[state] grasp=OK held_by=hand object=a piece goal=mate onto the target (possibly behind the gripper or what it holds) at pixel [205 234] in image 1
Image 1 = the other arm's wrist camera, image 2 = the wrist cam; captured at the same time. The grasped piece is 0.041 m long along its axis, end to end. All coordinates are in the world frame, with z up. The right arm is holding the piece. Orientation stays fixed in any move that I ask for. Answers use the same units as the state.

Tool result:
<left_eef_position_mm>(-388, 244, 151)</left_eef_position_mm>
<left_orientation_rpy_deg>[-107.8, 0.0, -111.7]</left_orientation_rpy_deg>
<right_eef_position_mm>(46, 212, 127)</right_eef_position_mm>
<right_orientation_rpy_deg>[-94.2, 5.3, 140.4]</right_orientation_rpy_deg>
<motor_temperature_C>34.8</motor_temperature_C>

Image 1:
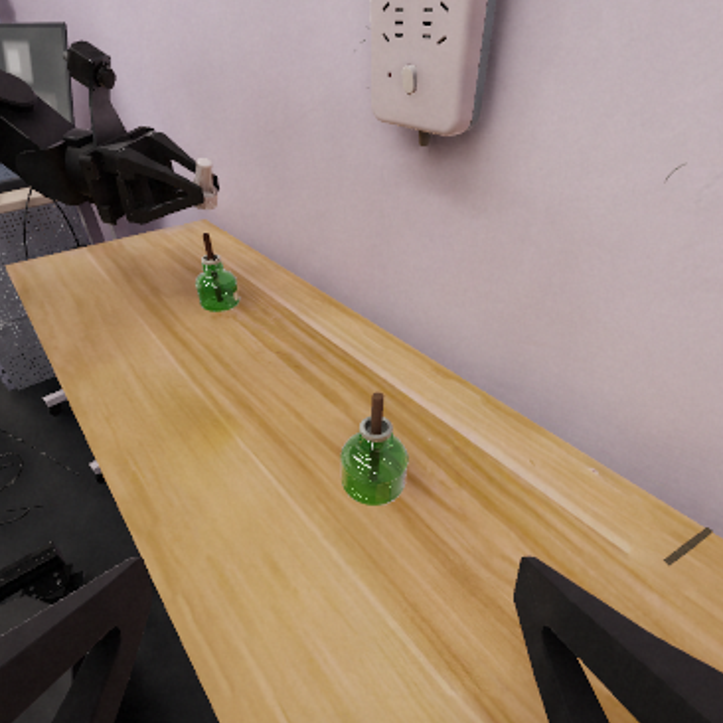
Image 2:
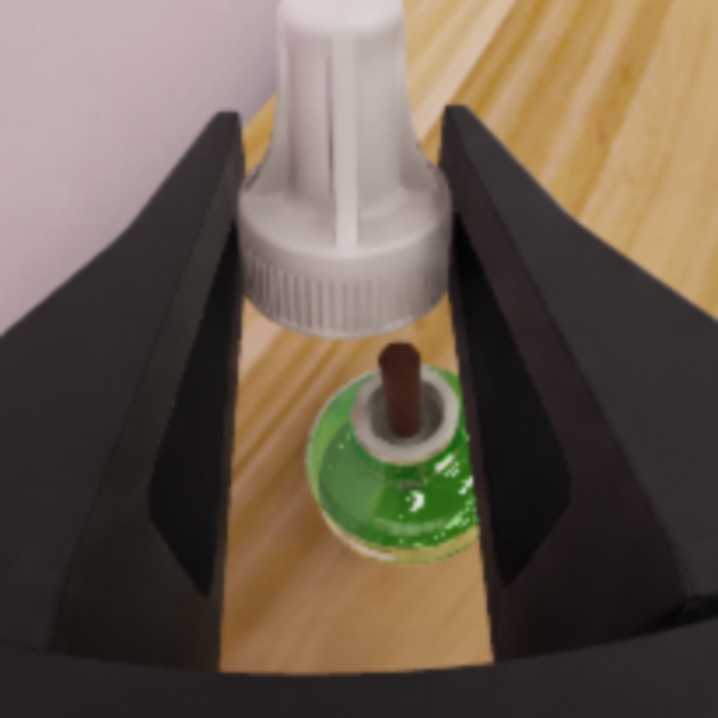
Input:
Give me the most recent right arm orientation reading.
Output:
[-94.2, 5.3, 140.4]
